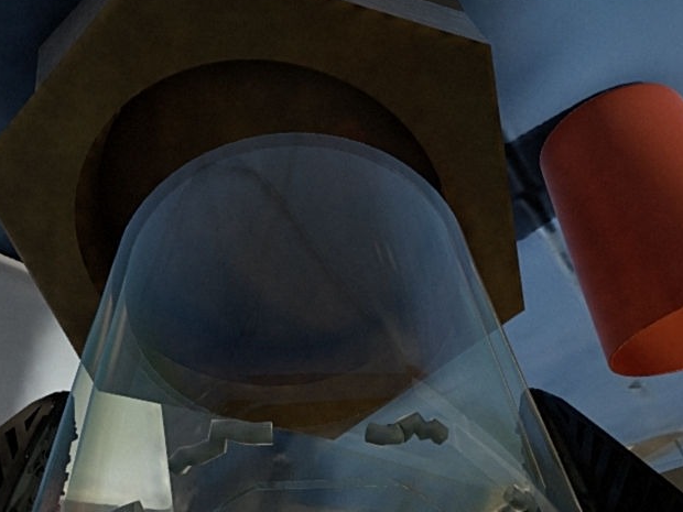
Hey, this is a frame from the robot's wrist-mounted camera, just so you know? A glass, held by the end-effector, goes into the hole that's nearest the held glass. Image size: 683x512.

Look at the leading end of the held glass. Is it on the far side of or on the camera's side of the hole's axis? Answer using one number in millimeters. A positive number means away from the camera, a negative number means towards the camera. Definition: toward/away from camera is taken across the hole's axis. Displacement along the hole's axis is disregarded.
8.0
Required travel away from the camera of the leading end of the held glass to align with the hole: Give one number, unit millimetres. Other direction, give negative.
-8.0
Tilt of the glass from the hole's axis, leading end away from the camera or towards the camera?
Away
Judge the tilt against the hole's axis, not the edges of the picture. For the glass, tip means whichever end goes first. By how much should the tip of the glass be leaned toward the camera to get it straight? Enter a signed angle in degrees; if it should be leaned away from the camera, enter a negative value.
3°
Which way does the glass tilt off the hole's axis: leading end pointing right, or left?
Left
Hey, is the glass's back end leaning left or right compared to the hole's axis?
Right
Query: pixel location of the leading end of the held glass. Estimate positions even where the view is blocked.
[296, 303]
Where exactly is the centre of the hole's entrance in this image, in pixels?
[263, 246]
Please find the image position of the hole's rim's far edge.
[243, 384]
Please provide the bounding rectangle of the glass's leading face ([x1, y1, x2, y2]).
[112, 132, 470, 434]
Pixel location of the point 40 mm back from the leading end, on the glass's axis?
[305, 446]
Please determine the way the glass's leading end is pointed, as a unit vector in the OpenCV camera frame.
[-0.10, -0.48, 0.87]
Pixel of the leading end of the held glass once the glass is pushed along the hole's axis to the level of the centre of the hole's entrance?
[298, 284]
